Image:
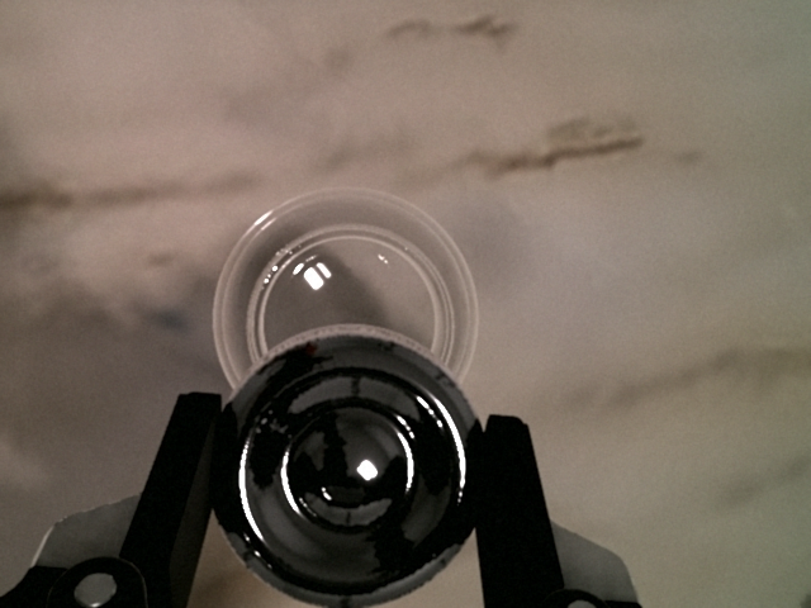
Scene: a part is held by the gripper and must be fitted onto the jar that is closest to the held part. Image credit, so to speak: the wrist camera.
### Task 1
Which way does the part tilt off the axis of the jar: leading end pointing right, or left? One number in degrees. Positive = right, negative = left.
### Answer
0.6
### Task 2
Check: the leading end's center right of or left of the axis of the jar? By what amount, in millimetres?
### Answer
Left, 1.4 mm
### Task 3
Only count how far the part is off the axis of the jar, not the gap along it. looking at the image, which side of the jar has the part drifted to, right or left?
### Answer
left
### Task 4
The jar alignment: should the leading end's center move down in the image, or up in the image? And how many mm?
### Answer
Up, 23.8 mm
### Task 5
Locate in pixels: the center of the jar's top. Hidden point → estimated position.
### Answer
(352, 328)
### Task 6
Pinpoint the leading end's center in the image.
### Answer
(349, 455)
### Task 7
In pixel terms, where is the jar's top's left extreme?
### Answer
(247, 329)
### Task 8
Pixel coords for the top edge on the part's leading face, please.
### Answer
(349, 323)
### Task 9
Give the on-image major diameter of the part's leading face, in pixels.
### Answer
267 px
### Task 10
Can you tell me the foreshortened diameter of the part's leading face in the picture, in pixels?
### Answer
259 px
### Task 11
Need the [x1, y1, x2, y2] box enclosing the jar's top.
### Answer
[248, 225, 453, 430]
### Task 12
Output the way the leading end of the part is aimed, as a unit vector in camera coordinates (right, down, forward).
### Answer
[-0.09, -0.03, 1.00]
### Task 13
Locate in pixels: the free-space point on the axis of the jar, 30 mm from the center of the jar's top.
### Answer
(357, 339)
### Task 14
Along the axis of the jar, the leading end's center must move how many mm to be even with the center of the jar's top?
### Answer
Unclear from nearly end-on: probably 12 to 30 mm. A look from the side would settle it.
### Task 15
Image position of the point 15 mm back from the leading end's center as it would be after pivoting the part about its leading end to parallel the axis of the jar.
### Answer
(351, 475)
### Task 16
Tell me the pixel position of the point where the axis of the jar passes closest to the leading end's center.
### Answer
(356, 336)
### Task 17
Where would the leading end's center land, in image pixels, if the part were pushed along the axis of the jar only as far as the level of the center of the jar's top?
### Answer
(346, 431)
